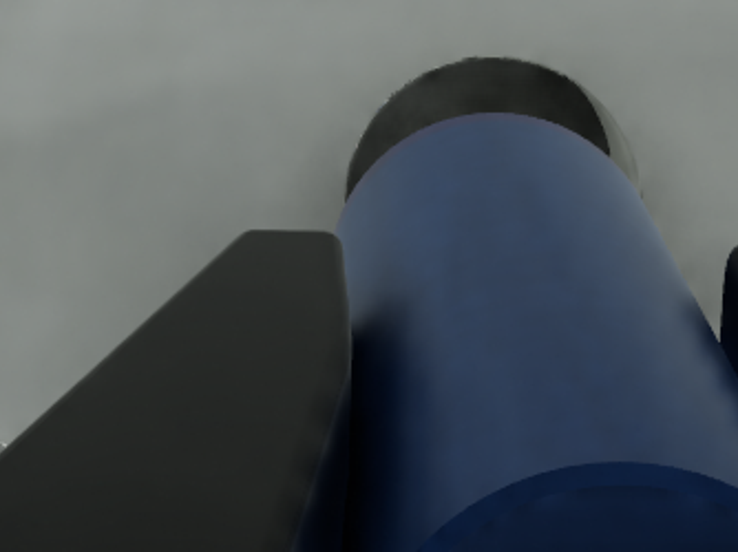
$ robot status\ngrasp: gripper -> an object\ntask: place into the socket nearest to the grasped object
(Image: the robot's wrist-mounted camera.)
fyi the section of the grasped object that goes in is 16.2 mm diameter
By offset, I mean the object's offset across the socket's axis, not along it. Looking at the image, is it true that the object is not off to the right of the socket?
Yes

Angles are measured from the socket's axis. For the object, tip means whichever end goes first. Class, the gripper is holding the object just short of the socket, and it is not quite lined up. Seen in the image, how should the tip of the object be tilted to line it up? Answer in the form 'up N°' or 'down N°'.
down 6.3°
